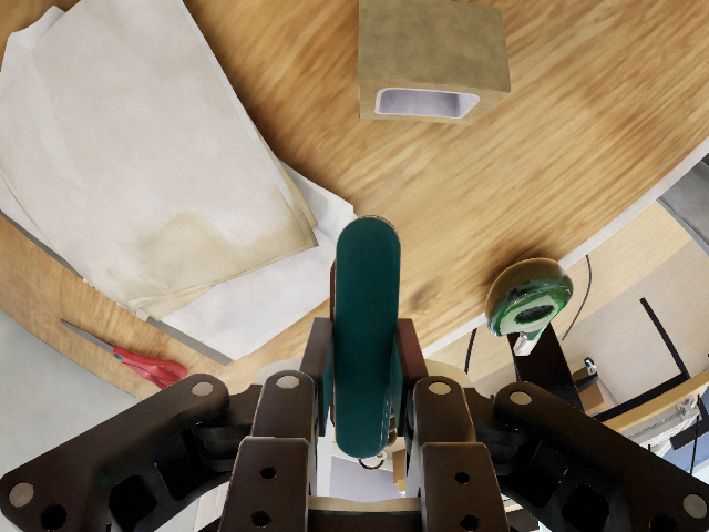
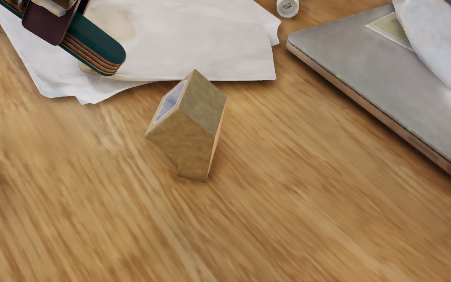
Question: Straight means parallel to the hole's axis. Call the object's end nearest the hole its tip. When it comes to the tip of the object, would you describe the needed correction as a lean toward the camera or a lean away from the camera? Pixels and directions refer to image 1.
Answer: Away

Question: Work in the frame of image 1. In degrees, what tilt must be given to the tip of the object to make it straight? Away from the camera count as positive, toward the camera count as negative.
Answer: +4°

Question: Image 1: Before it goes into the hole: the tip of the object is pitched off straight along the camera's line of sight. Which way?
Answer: Toward the lens

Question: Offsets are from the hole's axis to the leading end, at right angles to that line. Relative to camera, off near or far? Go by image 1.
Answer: Far

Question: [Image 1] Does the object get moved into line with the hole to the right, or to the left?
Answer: right

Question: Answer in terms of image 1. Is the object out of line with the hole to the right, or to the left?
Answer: left
